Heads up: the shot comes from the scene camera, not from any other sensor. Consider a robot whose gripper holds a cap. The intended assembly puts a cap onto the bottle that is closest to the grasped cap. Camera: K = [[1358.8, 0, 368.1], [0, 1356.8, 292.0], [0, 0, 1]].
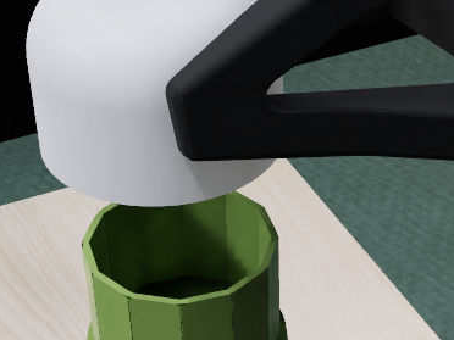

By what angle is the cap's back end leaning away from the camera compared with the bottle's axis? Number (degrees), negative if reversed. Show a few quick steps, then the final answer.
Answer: Lower end at (163, 138)
20 mm back along its center line: (154, 38)
If it were straight, that would be at (156, 41)
The difference has a component of 3.3 px away from the camera
At about 3.04 px/mm, that's 3.3 / 3.04 = 1.1 mm
Its back end leans asin(1.1 / 20) = 3° that way, so its lower end points toward the camera
Answer: 3
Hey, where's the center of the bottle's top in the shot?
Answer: (180, 238)
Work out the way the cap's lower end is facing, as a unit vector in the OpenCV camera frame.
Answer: [-0.02, 0.78, 0.62]
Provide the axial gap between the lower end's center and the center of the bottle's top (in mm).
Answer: 24.2 mm
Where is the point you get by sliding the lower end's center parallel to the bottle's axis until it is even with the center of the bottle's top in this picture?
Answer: (170, 242)
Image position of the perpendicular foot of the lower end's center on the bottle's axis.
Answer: (174, 134)
